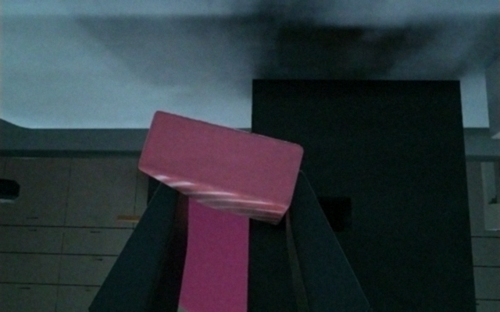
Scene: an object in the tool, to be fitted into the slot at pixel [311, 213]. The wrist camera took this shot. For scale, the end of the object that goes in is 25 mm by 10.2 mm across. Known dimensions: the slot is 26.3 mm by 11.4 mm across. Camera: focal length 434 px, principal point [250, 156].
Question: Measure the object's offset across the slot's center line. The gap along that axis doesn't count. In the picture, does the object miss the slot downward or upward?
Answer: It misses upward in the picture.
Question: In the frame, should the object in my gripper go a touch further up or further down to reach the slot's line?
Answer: down
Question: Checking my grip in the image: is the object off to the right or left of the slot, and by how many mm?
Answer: Left, 21.6 mm
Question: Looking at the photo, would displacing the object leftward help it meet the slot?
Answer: No
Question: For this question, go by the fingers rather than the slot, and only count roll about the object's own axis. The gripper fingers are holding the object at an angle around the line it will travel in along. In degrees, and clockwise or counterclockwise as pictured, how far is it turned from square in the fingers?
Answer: 16 degrees, clockwise
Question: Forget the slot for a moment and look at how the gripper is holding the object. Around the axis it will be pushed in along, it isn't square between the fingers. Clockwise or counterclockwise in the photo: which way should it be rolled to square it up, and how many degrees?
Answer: counterclockwise, 16 degrees
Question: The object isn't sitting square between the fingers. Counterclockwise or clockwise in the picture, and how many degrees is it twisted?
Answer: Clockwise, 16°
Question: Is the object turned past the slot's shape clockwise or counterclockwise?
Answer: clockwise
